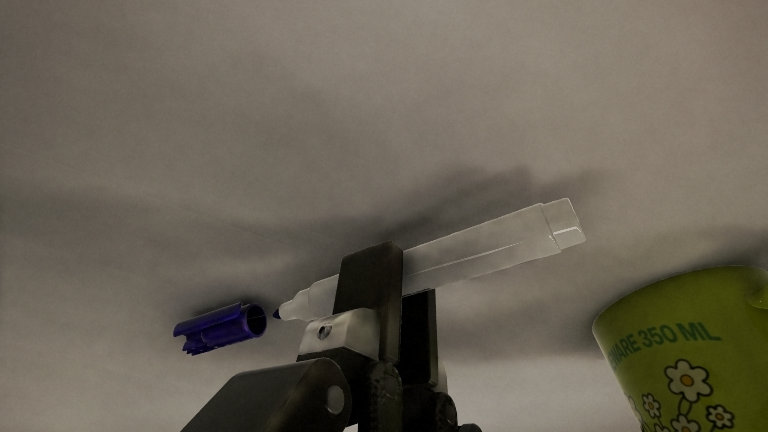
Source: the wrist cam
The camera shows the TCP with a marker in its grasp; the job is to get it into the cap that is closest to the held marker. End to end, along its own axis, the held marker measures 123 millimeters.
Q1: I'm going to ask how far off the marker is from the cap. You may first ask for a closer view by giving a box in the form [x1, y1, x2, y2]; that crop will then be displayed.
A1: [200, 260, 350, 410]
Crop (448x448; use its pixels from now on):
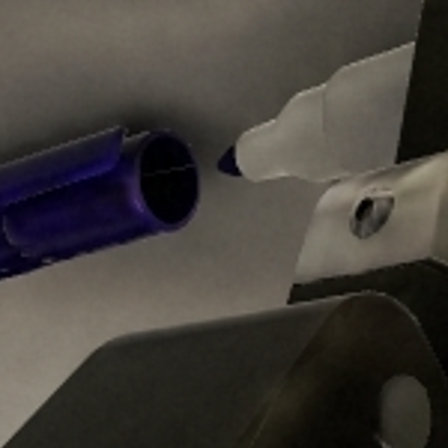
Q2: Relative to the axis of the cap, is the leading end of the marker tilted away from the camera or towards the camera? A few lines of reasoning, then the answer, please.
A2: Leading end at (220, 166)
30 mm back along its center line: (371, 118)
If it were straight, that would be at (402, 116)
The difference has a component of 24.7 px towards the camera
At about 3.4 px/mm, that's 24.7 / 3.4 = 7.3 mm
Its tail end leans asin(7.3 / 30) = 14° that way, so its leading end points away from the camera
So: Away
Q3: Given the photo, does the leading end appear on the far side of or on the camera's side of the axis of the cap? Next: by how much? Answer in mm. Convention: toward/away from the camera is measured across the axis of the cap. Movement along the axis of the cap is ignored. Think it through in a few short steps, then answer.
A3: Leading end at (220, 166), cap at (168, 179)
Gap along the axis ≈ 12.5 mm
Pushed straight in, it lands at (149, 185)
Its miss has a component of 20.6 px towards the camera
Scale that way ≈ 4.51 px/mm
Offset = 20.6 / 4.51 = 4.6 mm
So: Camera's side, 4.6 mm
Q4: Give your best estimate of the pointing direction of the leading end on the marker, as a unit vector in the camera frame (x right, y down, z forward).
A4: [-0.81, 0.35, 0.47]
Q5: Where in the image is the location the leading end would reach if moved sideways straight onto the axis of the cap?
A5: (238, 160)
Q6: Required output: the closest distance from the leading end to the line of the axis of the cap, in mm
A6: 4.6 mm
